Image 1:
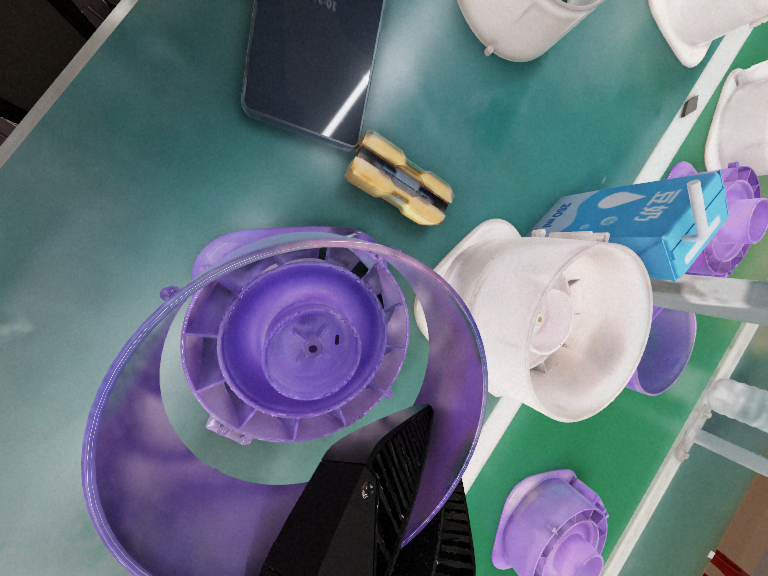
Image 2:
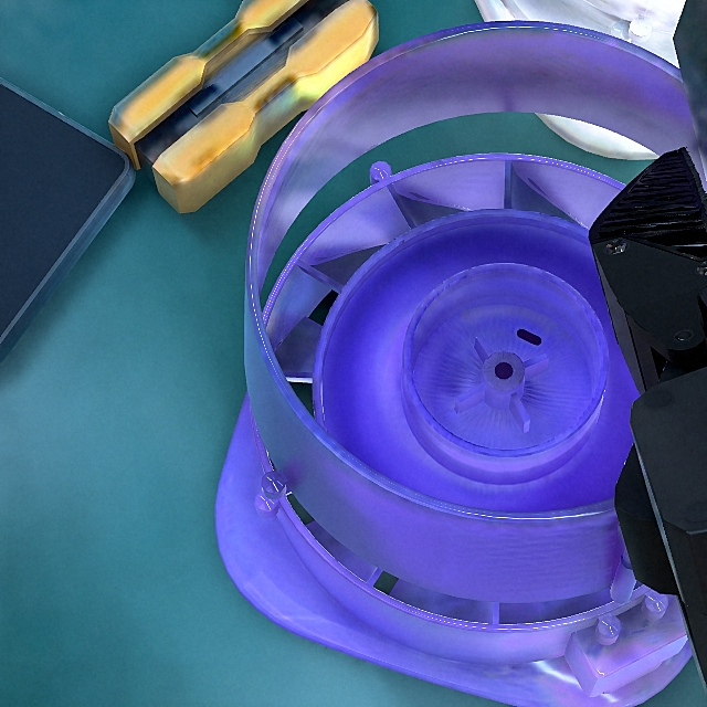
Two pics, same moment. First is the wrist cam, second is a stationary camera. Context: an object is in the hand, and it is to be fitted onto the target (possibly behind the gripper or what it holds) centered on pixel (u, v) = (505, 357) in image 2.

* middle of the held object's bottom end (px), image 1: (318, 365)
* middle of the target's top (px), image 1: (314, 356)
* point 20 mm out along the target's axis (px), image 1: (319, 374)
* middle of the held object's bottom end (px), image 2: (511, 342)
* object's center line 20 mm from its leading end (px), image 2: (514, 310)
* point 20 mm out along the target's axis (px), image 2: (509, 328)
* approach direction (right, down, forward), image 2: [0.02, 0.34, 0.94]
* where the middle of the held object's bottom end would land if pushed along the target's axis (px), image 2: (509, 357)
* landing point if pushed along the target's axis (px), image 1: (315, 357)
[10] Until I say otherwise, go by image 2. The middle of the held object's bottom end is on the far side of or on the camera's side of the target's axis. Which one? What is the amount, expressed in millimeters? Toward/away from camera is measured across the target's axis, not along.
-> far side, 0.3 mm
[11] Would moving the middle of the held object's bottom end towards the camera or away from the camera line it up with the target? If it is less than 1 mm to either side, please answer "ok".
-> ok
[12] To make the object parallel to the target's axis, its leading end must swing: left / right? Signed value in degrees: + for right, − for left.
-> -0.8
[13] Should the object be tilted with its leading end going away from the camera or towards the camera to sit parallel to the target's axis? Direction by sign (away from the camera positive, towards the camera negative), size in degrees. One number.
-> 1.4
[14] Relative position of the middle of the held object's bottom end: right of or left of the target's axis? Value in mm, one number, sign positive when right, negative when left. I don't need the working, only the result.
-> 0.8
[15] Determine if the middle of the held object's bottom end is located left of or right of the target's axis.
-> right
